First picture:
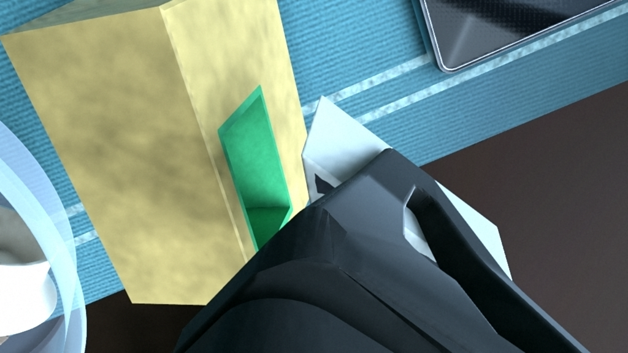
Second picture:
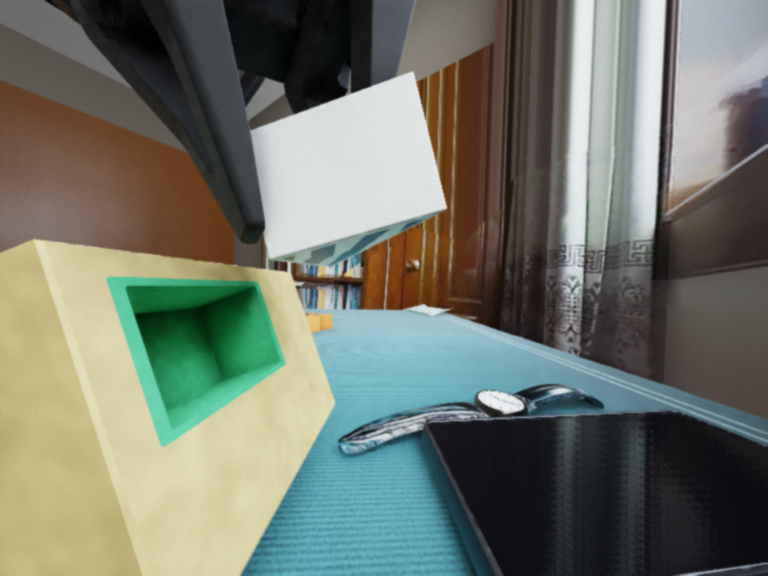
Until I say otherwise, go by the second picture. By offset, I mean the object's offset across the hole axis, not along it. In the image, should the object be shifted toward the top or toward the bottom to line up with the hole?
Toward the bottom

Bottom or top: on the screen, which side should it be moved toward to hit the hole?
bottom

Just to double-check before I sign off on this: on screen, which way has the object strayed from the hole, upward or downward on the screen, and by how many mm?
Upward, 24 mm

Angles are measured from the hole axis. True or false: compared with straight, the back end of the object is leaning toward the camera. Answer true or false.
true

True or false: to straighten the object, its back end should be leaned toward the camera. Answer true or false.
false

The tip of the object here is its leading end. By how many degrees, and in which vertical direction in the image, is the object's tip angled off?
4° up

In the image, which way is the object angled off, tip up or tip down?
Tip up

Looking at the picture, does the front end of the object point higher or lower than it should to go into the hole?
higher

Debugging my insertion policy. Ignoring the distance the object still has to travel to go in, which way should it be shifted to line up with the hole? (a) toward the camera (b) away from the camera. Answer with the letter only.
a

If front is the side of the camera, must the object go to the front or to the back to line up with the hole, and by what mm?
To the front, 14 mm.

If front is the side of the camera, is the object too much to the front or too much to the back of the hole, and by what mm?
Too much to the back, 14 mm.

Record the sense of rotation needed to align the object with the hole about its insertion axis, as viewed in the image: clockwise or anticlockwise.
clockwise

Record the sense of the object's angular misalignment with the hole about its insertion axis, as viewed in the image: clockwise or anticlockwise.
anticlockwise
